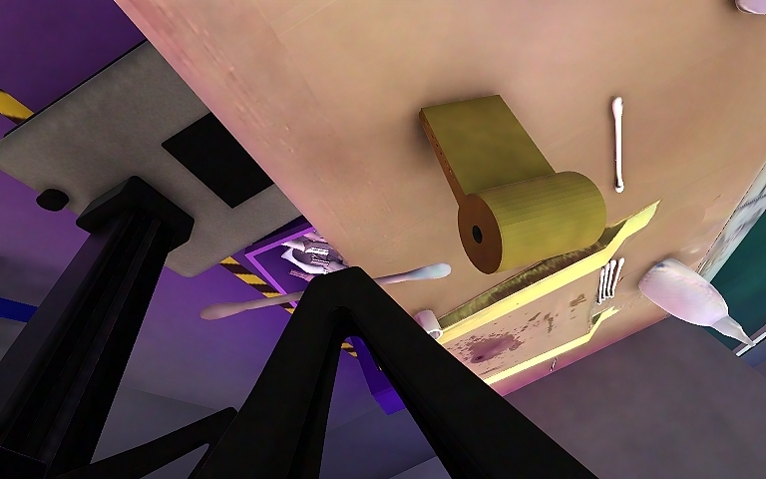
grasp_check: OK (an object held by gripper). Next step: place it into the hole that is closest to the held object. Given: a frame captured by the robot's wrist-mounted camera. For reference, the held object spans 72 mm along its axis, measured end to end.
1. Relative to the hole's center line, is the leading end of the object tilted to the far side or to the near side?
near side
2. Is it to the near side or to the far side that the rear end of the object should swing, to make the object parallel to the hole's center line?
near side
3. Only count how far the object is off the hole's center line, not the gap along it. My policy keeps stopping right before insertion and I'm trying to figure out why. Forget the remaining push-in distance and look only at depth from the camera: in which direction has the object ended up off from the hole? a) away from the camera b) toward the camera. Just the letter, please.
b
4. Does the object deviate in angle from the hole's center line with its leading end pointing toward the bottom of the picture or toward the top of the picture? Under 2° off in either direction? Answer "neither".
down
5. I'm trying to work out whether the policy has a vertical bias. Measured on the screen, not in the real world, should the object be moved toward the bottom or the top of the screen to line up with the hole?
Top
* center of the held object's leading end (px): x=451, y=268
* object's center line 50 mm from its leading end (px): x=278, y=299
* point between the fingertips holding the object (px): x=338, y=279
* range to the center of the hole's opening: 9.9 cm
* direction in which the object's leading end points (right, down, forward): [0.98, -0.18, -0.01]
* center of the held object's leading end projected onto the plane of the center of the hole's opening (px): x=498, y=255
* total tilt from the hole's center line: 11°
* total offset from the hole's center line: 11.9 mm
